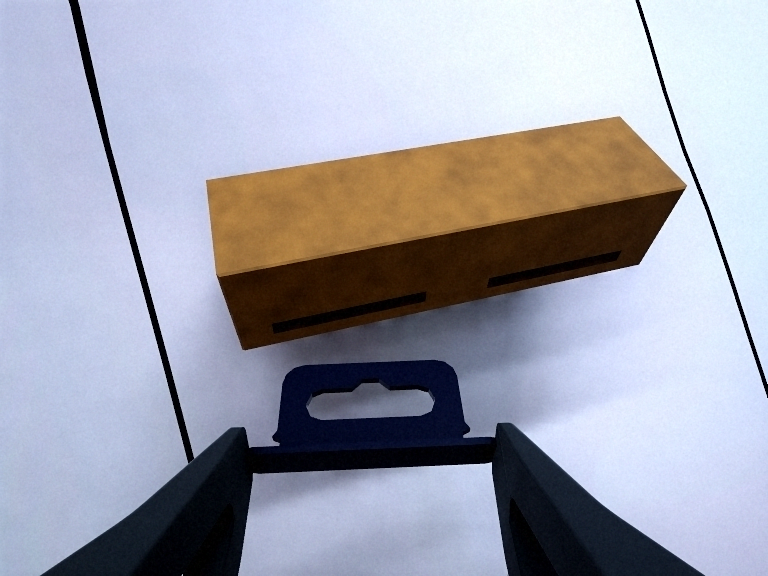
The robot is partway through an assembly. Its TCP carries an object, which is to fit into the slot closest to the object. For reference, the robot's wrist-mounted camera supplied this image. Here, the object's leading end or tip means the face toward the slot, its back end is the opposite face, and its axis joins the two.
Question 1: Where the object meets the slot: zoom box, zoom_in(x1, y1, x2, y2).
zoom_in(190, 236, 530, 576)
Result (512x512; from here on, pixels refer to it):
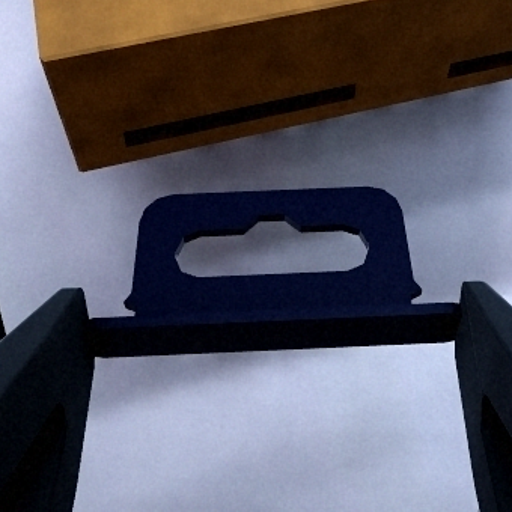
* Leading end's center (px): (270, 193)
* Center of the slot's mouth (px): (243, 114)
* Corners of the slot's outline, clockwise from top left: (122, 132), (356, 83), (354, 98), (126, 147)
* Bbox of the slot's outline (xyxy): [122, 83, 356, 147]
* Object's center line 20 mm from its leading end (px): (273, 308)
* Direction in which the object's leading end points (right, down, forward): [-0.04, -0.72, 0.69]
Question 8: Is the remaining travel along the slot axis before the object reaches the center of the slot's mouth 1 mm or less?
No
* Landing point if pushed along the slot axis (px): (239, 90)
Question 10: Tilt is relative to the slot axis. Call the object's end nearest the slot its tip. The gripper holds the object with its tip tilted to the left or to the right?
The tip is tilted to the right.
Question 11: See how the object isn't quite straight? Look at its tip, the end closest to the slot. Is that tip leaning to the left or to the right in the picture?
Right
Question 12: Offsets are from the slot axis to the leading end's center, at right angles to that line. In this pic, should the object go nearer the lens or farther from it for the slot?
Farther
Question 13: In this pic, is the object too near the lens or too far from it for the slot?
Too near
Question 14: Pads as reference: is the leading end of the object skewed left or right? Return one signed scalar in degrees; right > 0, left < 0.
-1
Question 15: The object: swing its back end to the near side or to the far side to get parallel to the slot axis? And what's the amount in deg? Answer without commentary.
Far side, 7 degrees
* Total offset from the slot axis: 8 mm
